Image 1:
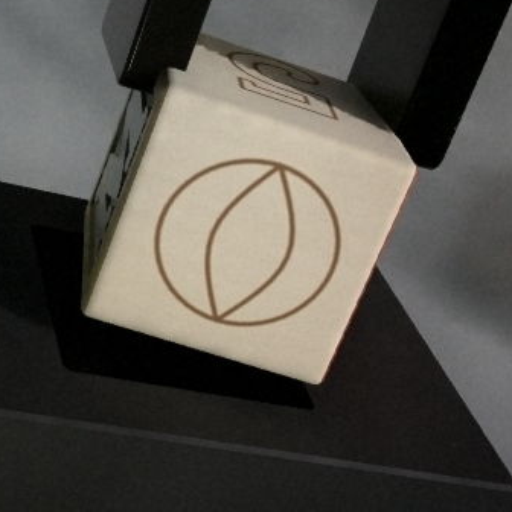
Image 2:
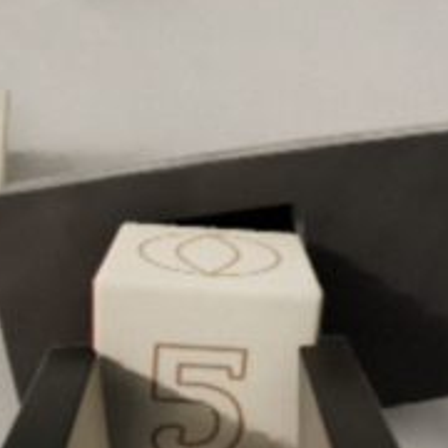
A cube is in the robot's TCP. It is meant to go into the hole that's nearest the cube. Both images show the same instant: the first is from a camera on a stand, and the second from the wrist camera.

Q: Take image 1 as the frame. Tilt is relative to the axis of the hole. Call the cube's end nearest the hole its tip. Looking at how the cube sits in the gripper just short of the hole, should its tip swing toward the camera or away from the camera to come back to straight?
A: Its tip should swing 4° away from the camera.
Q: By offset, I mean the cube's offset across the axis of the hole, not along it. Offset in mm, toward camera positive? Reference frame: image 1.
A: -1.1 mm
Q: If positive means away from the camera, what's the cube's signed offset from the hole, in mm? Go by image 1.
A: +1.1 mm
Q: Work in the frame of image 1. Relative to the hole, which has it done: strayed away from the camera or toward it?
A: away
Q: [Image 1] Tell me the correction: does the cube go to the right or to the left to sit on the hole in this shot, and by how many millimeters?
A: To the left, 2.5 millimeters
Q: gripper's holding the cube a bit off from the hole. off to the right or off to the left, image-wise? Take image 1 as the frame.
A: to the right
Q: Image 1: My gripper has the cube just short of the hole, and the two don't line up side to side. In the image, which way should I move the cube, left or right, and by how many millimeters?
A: Left, 2.5 mm
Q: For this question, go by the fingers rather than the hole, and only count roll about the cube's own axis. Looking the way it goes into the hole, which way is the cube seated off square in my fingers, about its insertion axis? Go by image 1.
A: Clockwise
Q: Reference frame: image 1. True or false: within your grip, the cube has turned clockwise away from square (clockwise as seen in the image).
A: True
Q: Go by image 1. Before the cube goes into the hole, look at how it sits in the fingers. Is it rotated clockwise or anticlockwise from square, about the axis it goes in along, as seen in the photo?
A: It's rotated clockwise from square.
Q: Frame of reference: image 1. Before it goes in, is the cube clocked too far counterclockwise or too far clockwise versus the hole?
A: clockwise
